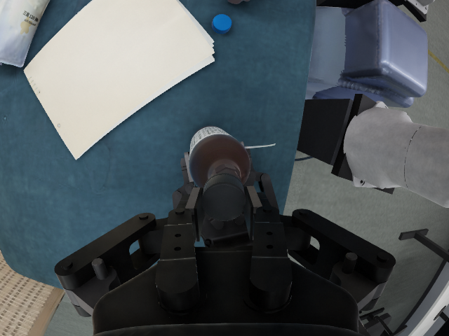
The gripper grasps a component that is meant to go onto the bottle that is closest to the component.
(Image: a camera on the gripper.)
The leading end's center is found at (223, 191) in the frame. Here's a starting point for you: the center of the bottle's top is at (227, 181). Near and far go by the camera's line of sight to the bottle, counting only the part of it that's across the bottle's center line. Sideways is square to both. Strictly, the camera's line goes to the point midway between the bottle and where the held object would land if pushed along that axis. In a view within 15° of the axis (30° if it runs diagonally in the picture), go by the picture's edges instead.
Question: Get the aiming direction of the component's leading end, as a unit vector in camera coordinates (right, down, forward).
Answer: [0.00, -0.32, 0.95]
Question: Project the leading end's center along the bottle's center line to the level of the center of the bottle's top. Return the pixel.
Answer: (219, 181)
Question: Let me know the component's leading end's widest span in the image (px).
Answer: 41
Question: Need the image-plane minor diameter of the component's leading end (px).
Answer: 37
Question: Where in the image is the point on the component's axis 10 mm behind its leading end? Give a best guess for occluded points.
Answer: (223, 197)
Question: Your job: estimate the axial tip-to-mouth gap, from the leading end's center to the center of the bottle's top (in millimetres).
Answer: 23.2
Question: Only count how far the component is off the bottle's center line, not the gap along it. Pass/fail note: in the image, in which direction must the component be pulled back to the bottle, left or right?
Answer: Right
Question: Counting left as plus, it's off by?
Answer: 5.9 mm
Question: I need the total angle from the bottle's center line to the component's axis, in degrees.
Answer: 9
